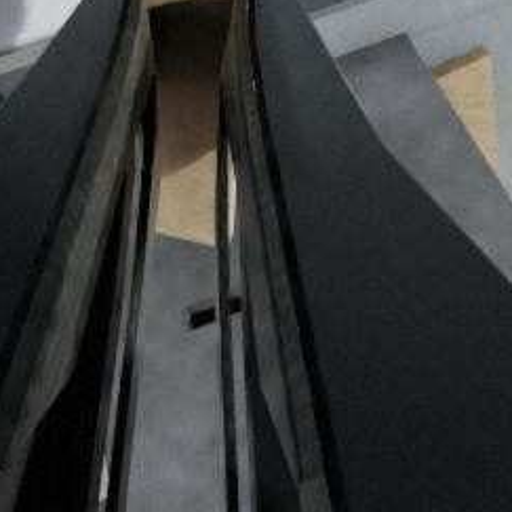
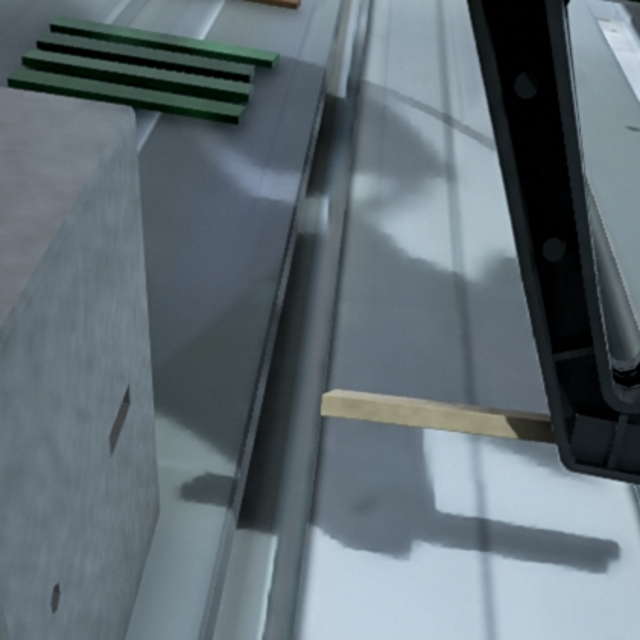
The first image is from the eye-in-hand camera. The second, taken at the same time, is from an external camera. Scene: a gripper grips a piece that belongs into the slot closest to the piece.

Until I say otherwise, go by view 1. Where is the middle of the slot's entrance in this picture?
[226, 304]

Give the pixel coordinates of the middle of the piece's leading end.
[188, 231]

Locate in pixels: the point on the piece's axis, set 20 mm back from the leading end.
[187, 141]

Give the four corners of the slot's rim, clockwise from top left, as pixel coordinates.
[185, 307], [261, 278], [268, 300], [190, 330]

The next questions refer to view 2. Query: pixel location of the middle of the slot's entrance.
[120, 419]

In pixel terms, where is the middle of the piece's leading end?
[325, 401]

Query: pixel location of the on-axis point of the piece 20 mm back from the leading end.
[461, 417]

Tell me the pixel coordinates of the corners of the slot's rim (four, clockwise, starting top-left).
[128, 384], [130, 404], [111, 456], [109, 436]

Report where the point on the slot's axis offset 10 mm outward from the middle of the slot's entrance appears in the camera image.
[191, 426]

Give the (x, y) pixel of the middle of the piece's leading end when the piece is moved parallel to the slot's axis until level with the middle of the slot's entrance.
[118, 379]

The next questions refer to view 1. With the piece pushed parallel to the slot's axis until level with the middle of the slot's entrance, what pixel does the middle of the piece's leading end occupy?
[231, 346]

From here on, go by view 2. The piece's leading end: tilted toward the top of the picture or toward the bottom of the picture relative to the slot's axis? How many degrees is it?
1° up

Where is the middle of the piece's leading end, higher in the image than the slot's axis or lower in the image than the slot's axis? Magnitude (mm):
6 mm higher

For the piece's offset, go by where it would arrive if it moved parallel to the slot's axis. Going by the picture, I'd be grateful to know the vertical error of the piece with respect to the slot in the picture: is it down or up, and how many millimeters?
Up, 6 mm

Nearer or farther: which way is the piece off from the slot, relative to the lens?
Nearer

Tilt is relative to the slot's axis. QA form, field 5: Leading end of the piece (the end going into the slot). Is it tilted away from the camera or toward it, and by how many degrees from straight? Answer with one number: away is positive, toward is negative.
13°

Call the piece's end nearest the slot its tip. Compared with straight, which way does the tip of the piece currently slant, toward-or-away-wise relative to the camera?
Away from the camera

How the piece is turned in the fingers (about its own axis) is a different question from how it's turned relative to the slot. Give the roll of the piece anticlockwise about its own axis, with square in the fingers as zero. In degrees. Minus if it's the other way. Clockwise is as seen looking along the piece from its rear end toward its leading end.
-14

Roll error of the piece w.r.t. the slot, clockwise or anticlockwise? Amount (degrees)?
31° clockwise

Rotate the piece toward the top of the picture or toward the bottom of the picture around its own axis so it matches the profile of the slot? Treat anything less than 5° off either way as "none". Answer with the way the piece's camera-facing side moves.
down

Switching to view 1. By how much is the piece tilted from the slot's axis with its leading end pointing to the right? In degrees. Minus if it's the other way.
-10
